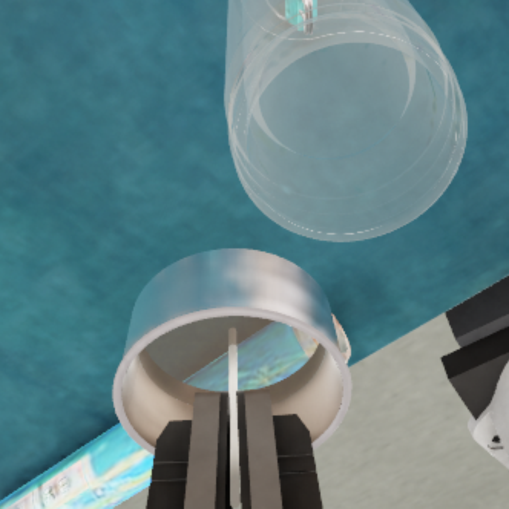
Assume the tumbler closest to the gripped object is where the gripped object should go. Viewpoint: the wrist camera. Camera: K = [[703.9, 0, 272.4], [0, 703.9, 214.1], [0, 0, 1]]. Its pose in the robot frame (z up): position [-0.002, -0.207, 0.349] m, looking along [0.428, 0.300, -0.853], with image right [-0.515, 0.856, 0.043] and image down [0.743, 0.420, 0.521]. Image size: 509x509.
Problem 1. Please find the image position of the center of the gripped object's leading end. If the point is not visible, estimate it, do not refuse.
[232, 328]
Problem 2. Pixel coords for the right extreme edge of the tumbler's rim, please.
[455, 131]
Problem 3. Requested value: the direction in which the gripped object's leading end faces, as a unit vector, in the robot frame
[-0.03, -0.03, -1.00]
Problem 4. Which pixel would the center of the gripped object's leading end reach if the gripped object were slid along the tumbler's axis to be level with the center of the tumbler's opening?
[233, 244]
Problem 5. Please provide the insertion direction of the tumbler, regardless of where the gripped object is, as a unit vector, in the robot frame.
[0.00, 0.00, -1.00]
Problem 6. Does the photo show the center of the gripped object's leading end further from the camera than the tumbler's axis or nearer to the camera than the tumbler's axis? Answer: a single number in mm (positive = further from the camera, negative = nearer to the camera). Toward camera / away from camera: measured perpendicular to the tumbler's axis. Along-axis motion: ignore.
26
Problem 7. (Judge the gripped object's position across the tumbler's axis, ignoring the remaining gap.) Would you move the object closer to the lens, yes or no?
Yes
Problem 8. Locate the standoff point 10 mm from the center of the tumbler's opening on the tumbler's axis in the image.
[356, 162]
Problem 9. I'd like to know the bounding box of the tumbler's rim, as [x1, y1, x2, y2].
[245, 42, 454, 232]
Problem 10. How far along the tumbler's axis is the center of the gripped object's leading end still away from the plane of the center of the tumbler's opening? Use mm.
36 mm
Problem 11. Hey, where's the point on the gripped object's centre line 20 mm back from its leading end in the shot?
[233, 393]
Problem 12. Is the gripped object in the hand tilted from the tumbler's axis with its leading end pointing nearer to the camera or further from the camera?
nearer
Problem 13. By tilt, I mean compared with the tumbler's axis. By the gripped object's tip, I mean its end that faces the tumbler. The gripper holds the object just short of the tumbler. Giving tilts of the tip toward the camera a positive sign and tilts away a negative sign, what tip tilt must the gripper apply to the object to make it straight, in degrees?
-2°
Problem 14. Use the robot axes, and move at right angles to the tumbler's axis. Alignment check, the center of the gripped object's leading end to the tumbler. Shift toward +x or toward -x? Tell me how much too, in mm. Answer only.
42 mm -x
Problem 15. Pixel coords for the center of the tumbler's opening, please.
[350, 145]
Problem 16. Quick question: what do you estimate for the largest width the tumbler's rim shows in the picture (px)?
211
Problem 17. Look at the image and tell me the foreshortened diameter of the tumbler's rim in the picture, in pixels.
184
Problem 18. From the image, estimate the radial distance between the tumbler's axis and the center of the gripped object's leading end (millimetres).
43
